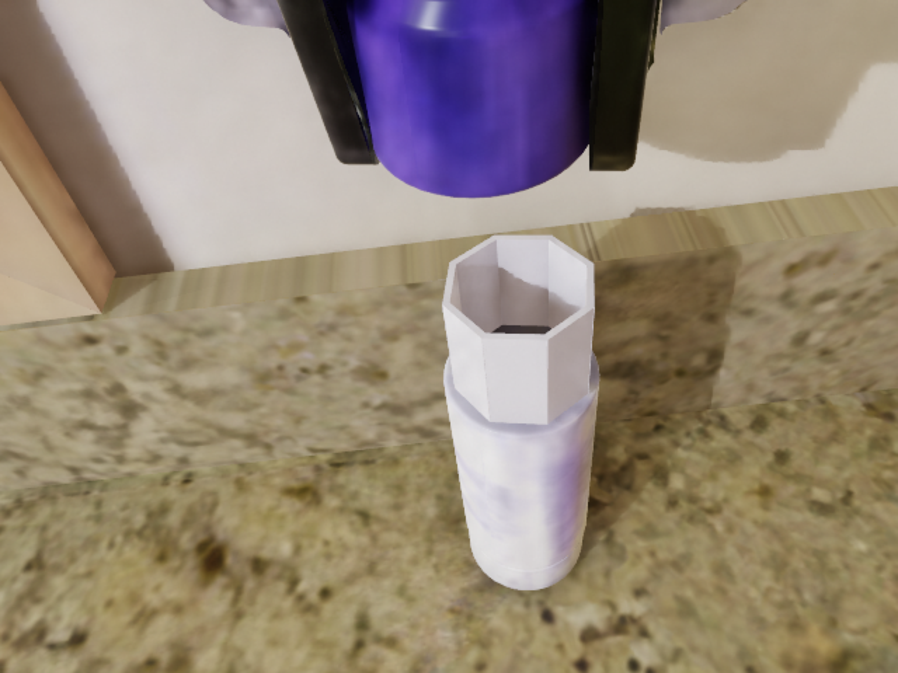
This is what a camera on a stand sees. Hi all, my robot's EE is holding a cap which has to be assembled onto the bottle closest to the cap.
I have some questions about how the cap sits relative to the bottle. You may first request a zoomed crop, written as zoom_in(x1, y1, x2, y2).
zoom_in(300, 0, 760, 460)
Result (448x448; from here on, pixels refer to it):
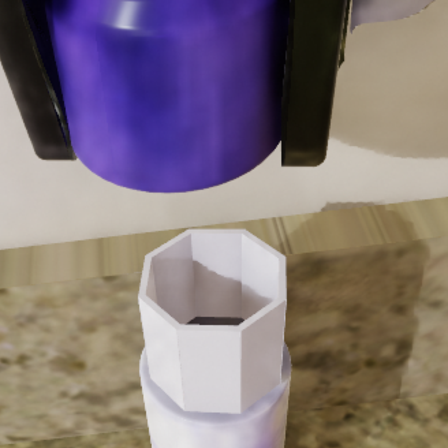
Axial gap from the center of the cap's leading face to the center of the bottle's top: 3.38 cm
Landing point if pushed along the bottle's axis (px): [187, 272]
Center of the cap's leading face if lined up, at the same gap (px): [206, 133]
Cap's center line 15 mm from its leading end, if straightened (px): [171, 45]
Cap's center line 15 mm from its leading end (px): [171, 46]
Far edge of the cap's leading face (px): [175, 73]
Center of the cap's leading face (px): [177, 129]
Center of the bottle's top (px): [211, 277]
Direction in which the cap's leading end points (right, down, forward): [0.10, 0.65, 0.76]

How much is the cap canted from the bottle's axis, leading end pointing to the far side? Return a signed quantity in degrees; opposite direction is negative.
1

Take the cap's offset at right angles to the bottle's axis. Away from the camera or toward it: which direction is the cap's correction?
Toward the camera.
